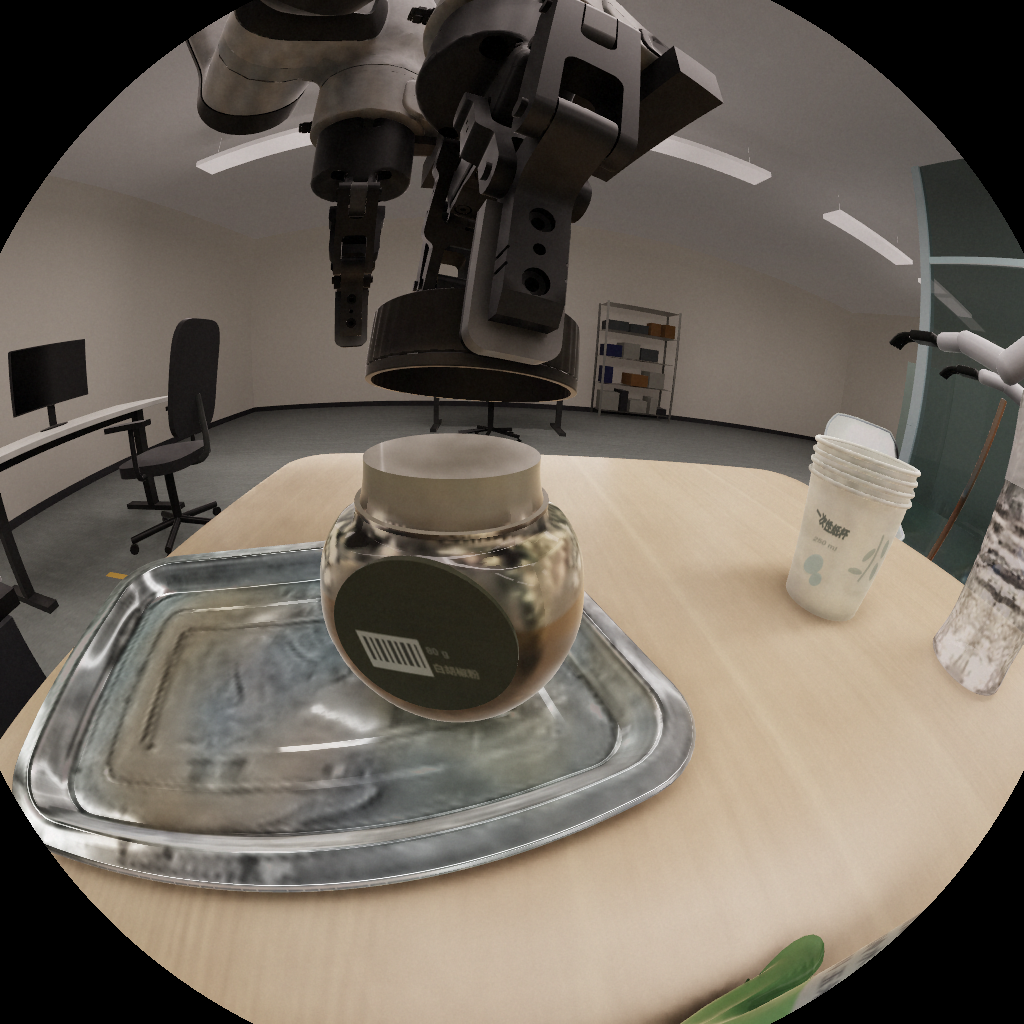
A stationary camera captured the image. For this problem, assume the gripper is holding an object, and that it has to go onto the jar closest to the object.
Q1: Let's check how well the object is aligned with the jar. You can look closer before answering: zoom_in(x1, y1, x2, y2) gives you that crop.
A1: zoom_in(210, 210, 610, 610)
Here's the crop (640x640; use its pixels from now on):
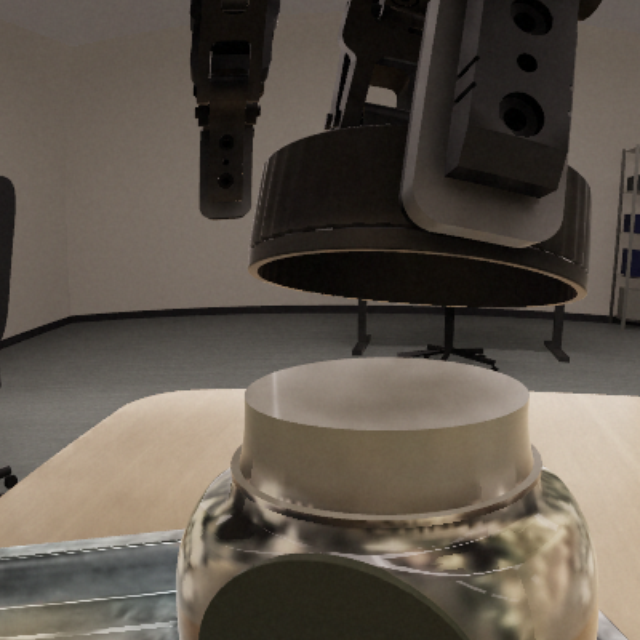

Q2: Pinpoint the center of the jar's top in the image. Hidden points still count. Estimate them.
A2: x=386, y=386

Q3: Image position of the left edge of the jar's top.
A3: x=246, y=386

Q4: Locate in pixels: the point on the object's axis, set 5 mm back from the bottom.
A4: x=419, y=258

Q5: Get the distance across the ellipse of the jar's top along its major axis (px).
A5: 285 px

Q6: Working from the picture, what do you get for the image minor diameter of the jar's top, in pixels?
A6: 74 px

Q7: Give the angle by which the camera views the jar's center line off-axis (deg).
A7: 76 degrees

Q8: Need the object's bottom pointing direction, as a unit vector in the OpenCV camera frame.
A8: [-0.08, 0.99, 0.15]

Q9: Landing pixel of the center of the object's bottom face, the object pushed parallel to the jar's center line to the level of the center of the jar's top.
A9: x=414, y=385

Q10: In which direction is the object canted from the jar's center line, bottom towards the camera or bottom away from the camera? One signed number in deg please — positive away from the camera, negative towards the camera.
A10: -14

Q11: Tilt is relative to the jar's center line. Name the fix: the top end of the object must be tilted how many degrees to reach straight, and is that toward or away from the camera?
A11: 14 degrees toward the camera

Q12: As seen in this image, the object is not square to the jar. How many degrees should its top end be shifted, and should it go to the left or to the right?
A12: 3 degrees, to the left

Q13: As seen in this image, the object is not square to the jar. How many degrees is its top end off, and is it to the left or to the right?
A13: 3 degrees, to the right
